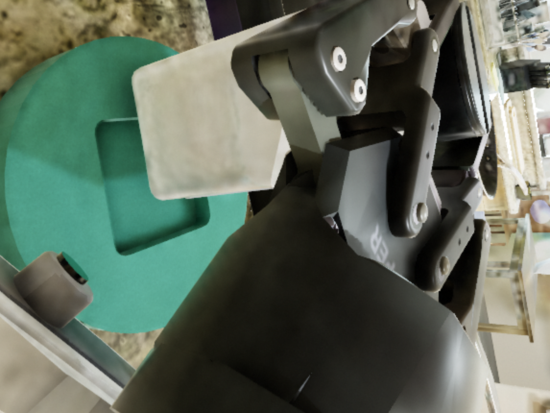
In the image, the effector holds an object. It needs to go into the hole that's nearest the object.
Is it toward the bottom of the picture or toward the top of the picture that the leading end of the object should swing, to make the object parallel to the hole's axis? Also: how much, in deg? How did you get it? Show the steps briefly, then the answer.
Leading end at [186, 131]
50 mm back along its center line: [251, 117]
If it were straight, that would be at [251, 119]
The difference has a component of 1.8 px toward the top of the picture
At about 1.81 px/mm, that's 1.8 / 1.81 = 1.0 mm
Its tail end leans asin(1.0 / 50) = 1° that way, so its leading end points toward the bottom of the picture
=> up, 1°
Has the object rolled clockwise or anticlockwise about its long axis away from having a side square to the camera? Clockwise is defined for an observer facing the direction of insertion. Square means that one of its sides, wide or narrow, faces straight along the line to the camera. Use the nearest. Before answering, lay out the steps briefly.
Across its leading end, its midline runs from [176, 74] to [196, 189]
Square to the camera, that would run from [172, 74] to [199, 188]
So it's rolled about 5° clockwise
=> clockwise
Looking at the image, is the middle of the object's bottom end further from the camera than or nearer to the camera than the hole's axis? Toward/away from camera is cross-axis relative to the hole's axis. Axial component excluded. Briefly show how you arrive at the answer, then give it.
Leading end at [186, 131], hole at [159, 178]
Gap along the axis ≈ 12.6 mm
Pushed straight in, it lands at [171, 134]
Its miss has a component of 19.1 px further from the camera
Scale that way ≈ 1.25 px/mm
Offset = 19.1 / 1.25 = 15.3 mm
=> further
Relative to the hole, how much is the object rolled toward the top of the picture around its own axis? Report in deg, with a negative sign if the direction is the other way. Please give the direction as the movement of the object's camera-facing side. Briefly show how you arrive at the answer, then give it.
Across its leading end, its midline runs from [176, 74] to [196, 189]
Matched to the hole, that would run from [175, 74] to [196, 189]
So it's rolled about 1° toward the top of the picture
=> 1
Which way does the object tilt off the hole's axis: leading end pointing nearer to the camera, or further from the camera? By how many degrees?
nearer, 1°
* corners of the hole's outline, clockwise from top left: [92, 120], [193, 113], [212, 223], [116, 260]
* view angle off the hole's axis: 41°
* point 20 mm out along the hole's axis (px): [183, 175]
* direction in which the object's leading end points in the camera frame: [-0.84, 0.15, 0.52]
